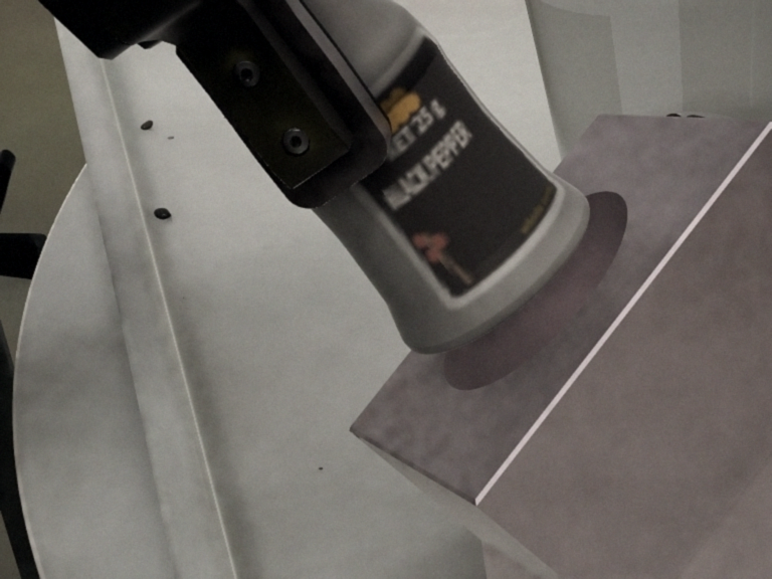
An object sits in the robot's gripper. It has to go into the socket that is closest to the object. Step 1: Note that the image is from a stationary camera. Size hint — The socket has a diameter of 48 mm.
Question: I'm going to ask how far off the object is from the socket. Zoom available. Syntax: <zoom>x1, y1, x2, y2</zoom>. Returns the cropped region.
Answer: <zoom>302, 80, 772, 550</zoom>
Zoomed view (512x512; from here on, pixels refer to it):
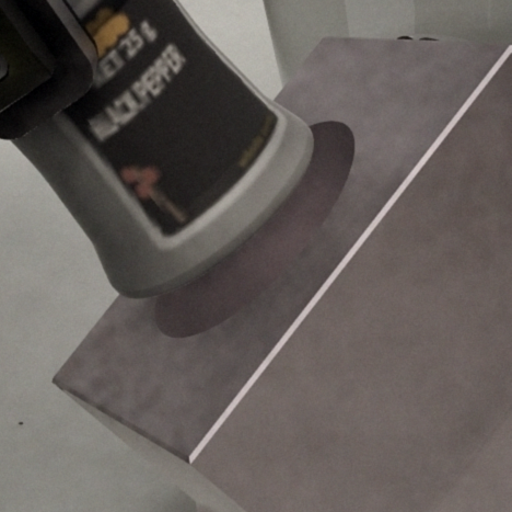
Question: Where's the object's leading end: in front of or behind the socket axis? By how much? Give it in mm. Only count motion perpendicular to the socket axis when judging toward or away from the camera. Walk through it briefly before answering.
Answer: Leading end at (214, 211), socket at (252, 227)
Gap along the axis ≈ 5.5 mm
Pushed straight in, it lands at (236, 231)
Its miss has a component of 9.1 px away from the viewer
Scale that way ≈ 2.04 px/mm
Offset = 9.1 / 2.04 = 4.5 mm
Answer: 4.5 mm behind
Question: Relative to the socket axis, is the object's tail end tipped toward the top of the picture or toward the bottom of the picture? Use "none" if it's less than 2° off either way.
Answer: Up
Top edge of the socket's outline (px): (345, 124)
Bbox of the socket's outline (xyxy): [155, 121, 354, 337]
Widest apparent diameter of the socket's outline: 277 px
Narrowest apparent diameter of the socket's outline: 99 px
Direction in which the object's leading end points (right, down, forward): [0.63, 0.71, 0.32]
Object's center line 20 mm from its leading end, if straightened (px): (132, 139)
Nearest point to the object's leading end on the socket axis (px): (230, 207)
